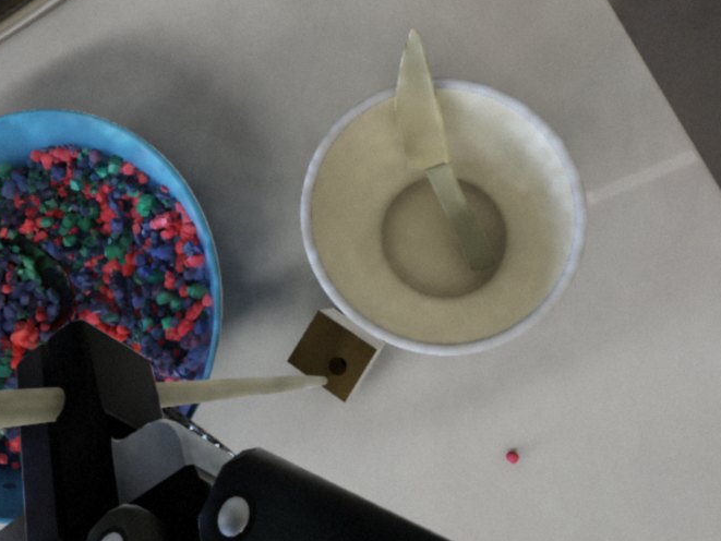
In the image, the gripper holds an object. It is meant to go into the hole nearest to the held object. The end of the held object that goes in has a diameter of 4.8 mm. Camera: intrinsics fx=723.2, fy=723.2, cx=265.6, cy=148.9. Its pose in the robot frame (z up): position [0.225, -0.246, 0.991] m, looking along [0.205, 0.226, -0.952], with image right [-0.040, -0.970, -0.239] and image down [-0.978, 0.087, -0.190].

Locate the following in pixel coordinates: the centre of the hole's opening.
(337, 366)
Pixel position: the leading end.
(323, 380)
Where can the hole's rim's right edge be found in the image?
(346, 366)
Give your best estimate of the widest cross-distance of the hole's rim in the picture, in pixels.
19
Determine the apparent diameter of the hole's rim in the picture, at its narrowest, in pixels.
18
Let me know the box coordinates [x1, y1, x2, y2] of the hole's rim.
[328, 356, 346, 375]
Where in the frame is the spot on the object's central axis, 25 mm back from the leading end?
(309, 381)
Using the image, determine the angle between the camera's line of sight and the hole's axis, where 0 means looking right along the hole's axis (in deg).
10
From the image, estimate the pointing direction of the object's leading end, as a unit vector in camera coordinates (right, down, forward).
[0.30, 0.27, 0.92]
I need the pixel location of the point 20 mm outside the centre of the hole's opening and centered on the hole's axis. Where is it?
(330, 371)
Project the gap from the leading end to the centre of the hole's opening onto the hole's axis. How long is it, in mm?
Can't tell exactly when looking along the axis: roughly 0 to 13 mm. A look from the side would help.
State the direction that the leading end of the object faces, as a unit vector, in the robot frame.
[-0.09, -0.06, -0.99]
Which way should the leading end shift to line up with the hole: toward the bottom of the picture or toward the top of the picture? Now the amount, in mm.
5 mm up
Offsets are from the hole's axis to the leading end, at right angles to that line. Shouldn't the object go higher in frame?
Yes
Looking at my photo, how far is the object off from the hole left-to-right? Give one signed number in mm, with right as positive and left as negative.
-5 mm
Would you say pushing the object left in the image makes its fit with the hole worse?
Yes
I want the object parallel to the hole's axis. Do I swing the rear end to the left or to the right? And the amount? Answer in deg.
3° right
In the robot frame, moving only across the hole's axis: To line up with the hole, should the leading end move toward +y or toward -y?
-y
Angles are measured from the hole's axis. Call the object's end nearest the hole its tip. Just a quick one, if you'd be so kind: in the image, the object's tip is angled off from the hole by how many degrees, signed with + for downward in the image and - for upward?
+5°
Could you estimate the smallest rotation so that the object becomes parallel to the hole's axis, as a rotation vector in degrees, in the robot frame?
[3, -5, 0]
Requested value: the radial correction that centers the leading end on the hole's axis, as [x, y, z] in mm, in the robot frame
[5.2, -5.5, 0.0]
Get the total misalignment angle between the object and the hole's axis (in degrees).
6
